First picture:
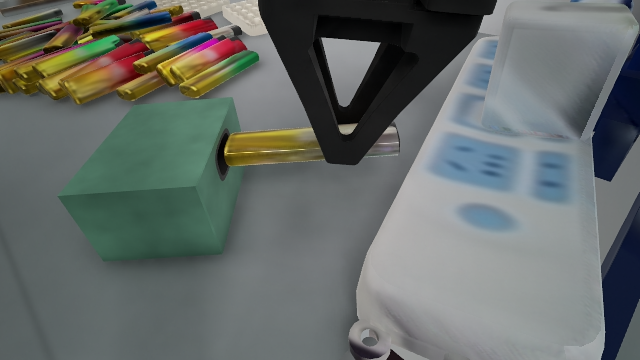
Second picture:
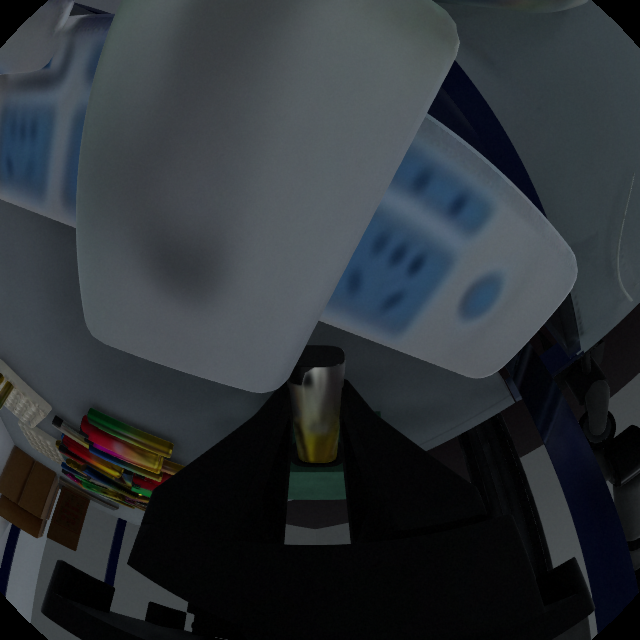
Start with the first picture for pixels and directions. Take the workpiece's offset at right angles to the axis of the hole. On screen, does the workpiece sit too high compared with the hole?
Yes
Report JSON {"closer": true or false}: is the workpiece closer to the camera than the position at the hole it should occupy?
{"closer": true}
